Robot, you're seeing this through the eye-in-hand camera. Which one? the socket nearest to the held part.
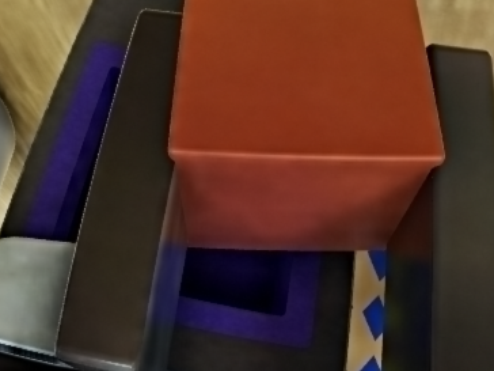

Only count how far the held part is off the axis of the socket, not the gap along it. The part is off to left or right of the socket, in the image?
Right

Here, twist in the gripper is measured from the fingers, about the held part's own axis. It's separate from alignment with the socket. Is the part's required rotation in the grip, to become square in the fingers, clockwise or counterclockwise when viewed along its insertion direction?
Clockwise

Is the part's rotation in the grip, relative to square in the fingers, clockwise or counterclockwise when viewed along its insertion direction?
Counterclockwise

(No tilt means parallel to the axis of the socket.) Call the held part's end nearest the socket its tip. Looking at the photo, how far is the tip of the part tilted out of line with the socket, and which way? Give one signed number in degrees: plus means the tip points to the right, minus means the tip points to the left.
8°

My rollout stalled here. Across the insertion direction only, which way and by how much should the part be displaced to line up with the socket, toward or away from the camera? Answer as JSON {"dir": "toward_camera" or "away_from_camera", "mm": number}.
{"dir": "toward_camera", "mm": 6.9}

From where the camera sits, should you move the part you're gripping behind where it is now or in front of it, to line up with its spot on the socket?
In front

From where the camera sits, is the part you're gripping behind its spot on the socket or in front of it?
Behind

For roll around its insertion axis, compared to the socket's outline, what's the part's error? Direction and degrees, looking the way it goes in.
Counterclockwise 8°
